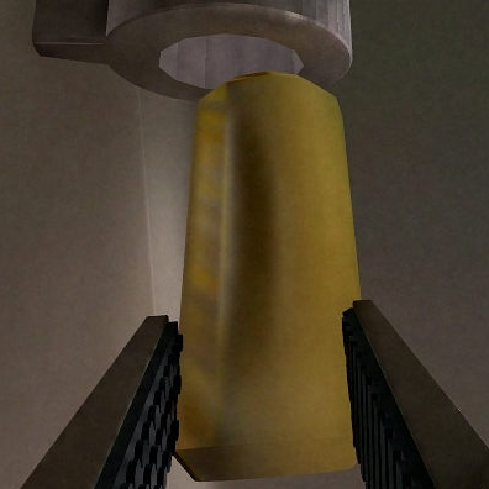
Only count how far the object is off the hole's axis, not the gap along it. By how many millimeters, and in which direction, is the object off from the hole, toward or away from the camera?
3.1 mm toward the camera
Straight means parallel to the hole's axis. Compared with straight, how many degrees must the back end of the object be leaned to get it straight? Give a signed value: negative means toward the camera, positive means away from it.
+15°
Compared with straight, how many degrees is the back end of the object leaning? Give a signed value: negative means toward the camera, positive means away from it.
-15°
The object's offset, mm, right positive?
10.3 mm
